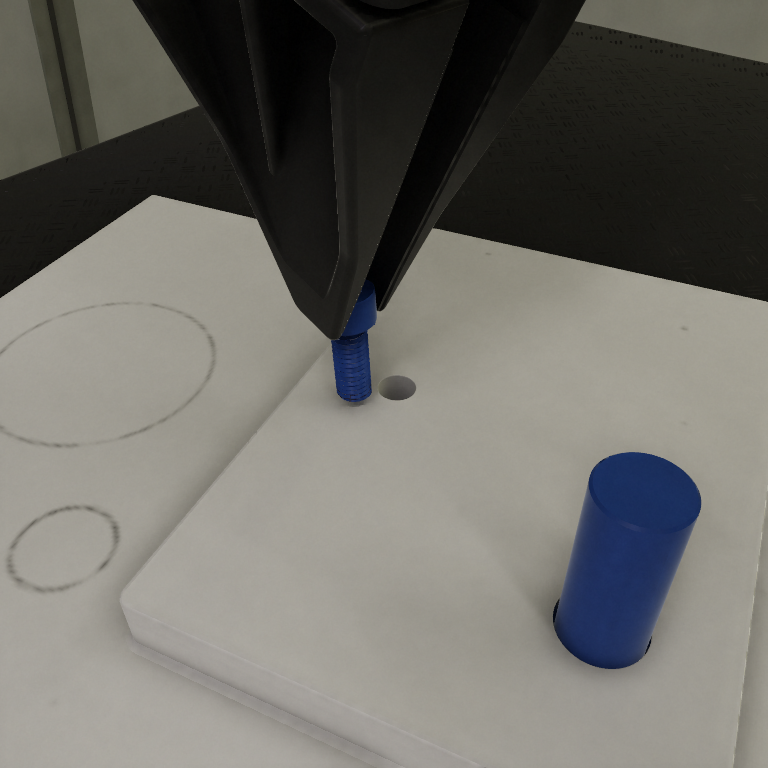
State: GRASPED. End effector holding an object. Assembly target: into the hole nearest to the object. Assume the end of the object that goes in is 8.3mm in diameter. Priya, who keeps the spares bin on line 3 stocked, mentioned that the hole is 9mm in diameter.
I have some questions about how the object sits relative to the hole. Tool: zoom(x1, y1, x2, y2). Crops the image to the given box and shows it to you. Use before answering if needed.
zoom(260, 240, 450, 430)
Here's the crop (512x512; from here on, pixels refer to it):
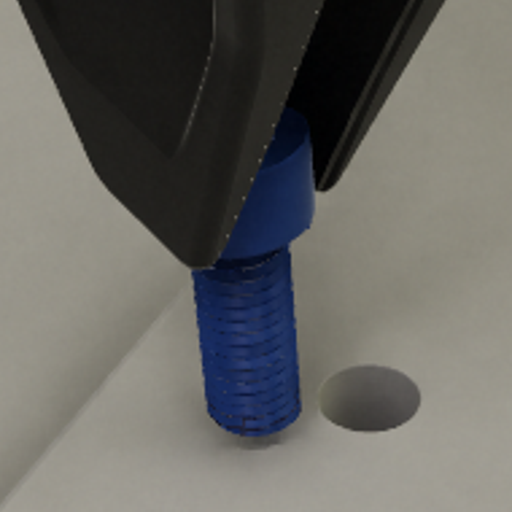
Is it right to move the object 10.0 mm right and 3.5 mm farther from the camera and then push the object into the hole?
Not yet. Swing the object's top 3 deg right, pivoting on its lower end. Then make that move, and push it straight in.
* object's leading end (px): (254, 407)
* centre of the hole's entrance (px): (368, 396)
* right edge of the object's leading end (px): (301, 404)
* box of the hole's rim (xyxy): [318, 364, 419, 430]
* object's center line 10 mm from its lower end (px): (244, 315)
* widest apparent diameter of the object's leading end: 95 px
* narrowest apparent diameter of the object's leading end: 60 px
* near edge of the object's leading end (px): (253, 438)
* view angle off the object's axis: 50 deg
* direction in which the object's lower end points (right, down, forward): [0.06, 0.77, 0.63]
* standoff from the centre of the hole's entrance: 2.1 mm
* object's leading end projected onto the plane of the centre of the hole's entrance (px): (254, 425)
